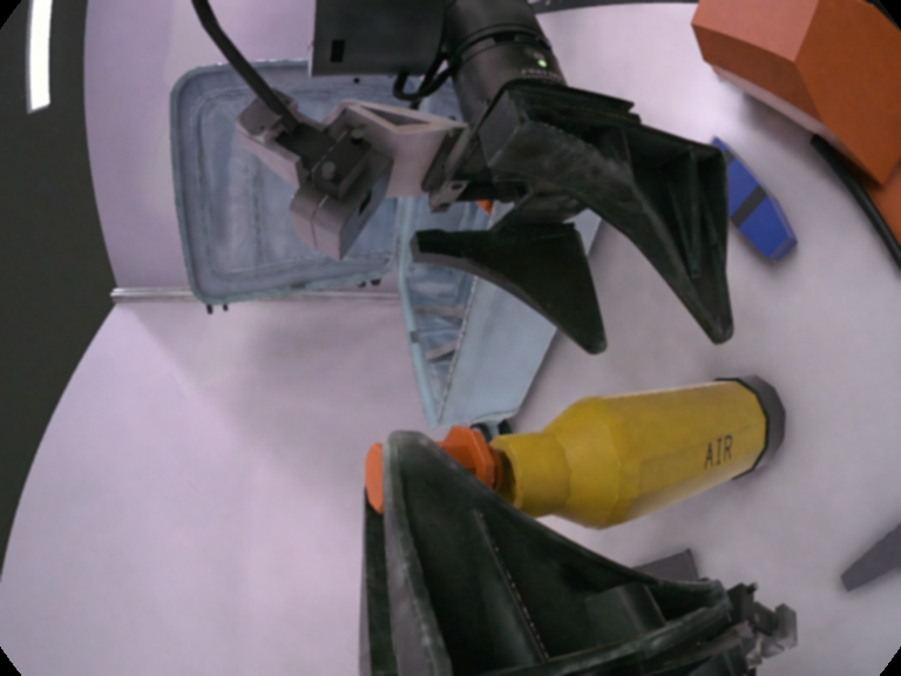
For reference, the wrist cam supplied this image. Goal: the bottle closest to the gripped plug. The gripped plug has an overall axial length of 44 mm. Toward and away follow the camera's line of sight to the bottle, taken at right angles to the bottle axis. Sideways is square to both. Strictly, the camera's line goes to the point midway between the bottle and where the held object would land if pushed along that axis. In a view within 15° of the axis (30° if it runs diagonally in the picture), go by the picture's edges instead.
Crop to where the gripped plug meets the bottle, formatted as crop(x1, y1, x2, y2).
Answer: crop(380, 350, 600, 570)
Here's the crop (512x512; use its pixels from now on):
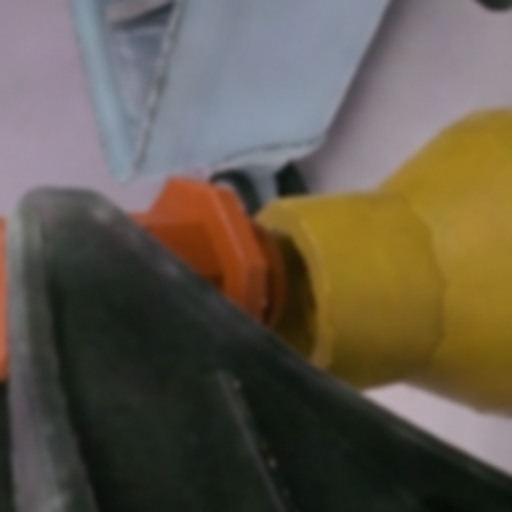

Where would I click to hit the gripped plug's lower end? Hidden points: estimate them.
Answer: [250, 276]

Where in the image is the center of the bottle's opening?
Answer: [282, 303]

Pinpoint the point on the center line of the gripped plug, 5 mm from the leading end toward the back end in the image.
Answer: [224, 279]

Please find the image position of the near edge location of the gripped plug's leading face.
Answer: [287, 270]

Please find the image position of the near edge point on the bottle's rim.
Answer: [314, 300]

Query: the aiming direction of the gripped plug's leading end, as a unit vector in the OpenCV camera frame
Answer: [0.87, 0.09, 0.48]

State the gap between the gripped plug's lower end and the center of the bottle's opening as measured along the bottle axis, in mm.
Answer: 5 mm

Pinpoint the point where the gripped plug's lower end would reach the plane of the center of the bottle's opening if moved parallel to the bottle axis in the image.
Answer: [278, 273]

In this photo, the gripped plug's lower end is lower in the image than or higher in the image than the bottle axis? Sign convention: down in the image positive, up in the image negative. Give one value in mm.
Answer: -5

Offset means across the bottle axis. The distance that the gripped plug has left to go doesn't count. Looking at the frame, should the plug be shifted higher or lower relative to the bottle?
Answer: Lower

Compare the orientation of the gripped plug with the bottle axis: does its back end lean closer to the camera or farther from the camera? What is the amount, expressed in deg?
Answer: Closer, 13.1 deg

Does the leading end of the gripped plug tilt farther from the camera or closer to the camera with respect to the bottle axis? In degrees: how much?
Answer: Farther, 13.1 deg
